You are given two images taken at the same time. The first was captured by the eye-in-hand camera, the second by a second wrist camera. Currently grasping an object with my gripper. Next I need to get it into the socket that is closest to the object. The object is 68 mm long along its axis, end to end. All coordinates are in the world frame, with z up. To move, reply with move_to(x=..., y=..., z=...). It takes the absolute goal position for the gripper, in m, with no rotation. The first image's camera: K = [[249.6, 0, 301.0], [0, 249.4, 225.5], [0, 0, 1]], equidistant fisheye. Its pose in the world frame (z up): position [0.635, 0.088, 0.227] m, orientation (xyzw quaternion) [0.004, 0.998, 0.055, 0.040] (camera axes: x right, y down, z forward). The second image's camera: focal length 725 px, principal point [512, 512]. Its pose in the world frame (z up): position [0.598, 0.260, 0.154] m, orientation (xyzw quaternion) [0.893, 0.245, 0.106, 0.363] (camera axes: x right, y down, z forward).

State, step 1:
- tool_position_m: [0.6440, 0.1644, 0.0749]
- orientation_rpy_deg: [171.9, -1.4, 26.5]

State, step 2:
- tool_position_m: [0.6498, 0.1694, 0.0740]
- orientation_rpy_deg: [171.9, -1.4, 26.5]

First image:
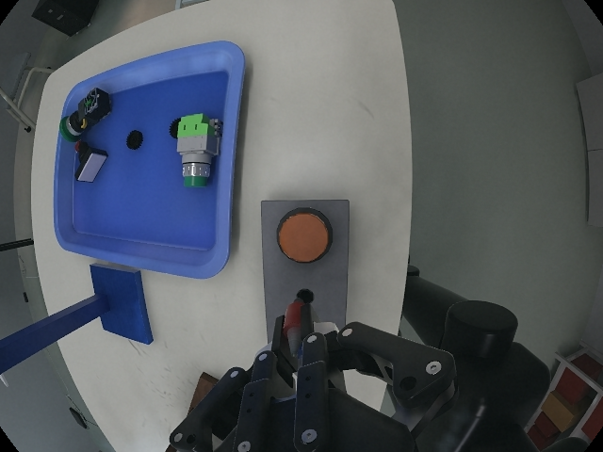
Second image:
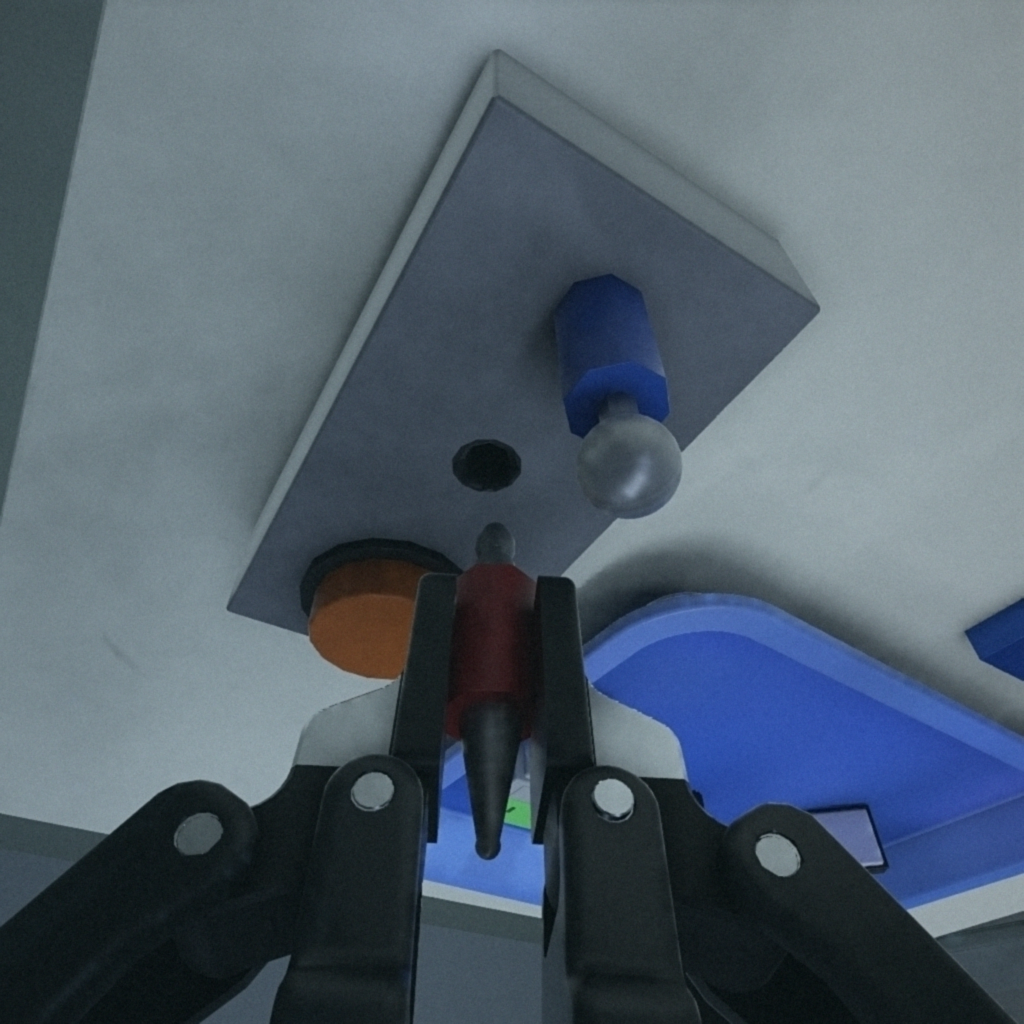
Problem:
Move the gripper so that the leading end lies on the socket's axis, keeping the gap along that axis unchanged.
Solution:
move_to(x=0.6457, y=0.1725, z=0.0740)

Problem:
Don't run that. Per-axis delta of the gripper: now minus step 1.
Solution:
[0.0058, 0.0050, -0.0009]

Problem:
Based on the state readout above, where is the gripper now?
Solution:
[0.6498, 0.1694, 0.0740]

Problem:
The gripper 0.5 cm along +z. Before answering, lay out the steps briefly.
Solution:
Now at [0.6498, 0.1694, 0.0740]
Move by [0.0000, 0.0000, 0.0050]
x: 0.6498 + 0.0000 = 0.6498
y: 0.1694 + 0.0000 = 0.1694
z: 0.0740 + 0.0050 = 0.0790
Answer: move_to(x=0.6498, y=0.1694, z=0.0790)

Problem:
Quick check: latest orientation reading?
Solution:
[171.9, -1.4, 26.5]
